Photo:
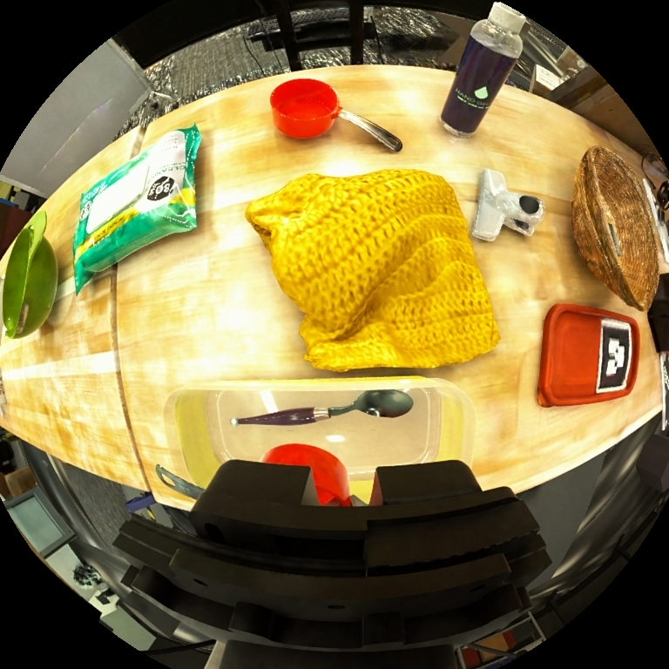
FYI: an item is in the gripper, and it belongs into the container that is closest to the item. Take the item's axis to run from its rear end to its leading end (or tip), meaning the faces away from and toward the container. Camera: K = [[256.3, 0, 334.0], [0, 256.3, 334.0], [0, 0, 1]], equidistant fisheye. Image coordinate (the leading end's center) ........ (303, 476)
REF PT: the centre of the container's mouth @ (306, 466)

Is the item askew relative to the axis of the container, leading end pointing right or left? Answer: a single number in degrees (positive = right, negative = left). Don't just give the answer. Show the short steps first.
Leading end at (303, 476)
10 mm back along its center line: (301, 487)
If it were straight, that would be at (300, 484)
The difference has a component of 1.3 px right
At about 1.61 px/mm, that's 1.3 / 1.61 = 0.8 mm
Its rear end leans asin(0.8 / 10) = 5° that way, so its leading end points left
Answer: -5
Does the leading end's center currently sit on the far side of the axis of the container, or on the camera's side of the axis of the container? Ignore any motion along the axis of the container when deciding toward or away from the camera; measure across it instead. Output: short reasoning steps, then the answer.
Leading end at (303, 476), container at (306, 466)
Gap along the axis ≈ 9.6 mm
Pushed straight in, it lands at (305, 469)
Its miss has a component of 3.0 px away from the camera
Scale that way ≈ 1.18 px/mm
Offset = 3.0 / 1.18 = 2.5 mm
Answer: Far side
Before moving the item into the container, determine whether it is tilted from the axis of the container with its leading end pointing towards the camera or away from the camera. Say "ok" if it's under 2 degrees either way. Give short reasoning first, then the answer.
Leading end at (303, 476)
10 mm back along its center line: (301, 487)
If it were straight, that would be at (300, 484)
The difference has a component of 2.7 px away from the camera
At about 1.22 px/mm, that's 2.7 / 1.22 = 2.2 mm
Its rear end leans asin(2.2 / 10) = 13° that way, so its leading end points towards the camera
Answer: Towards
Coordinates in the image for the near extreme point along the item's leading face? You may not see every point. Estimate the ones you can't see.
(315, 444)
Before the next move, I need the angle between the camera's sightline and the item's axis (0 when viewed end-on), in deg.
47
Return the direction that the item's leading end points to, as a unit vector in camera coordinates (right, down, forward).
[0.05, -0.25, 0.97]
